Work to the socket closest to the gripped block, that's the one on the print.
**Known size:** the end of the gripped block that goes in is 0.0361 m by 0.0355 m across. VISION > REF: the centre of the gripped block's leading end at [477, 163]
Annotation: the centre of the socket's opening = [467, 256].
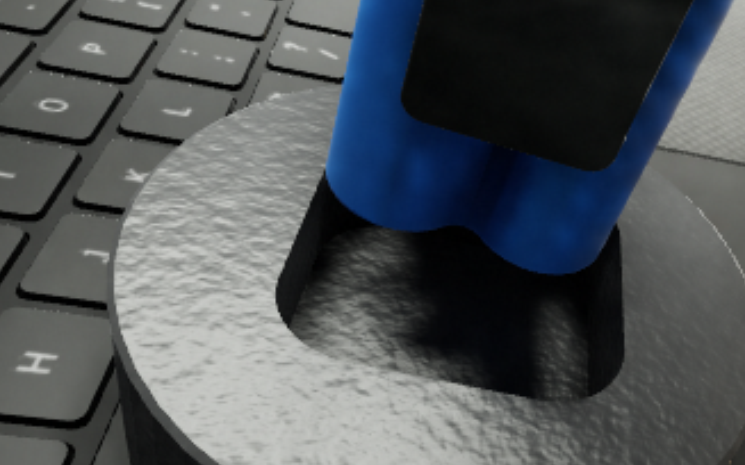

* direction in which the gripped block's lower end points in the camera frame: [-0.33, 0.70, 0.63]
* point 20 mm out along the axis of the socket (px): [500, 125]
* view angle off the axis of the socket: 48 degrees
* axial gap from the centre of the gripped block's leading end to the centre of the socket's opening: 3.9 mm
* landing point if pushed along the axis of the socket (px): [472, 185]

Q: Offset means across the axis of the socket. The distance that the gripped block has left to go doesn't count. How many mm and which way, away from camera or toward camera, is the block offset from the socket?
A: 14.2 mm away from the camera.

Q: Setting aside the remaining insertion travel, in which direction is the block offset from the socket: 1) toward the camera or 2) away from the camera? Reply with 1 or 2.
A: 2

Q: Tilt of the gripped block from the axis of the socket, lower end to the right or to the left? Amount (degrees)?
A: left, 5 degrees

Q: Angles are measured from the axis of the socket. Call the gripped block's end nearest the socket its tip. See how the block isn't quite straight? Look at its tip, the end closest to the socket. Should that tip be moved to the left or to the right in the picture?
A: Right
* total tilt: 5 degrees
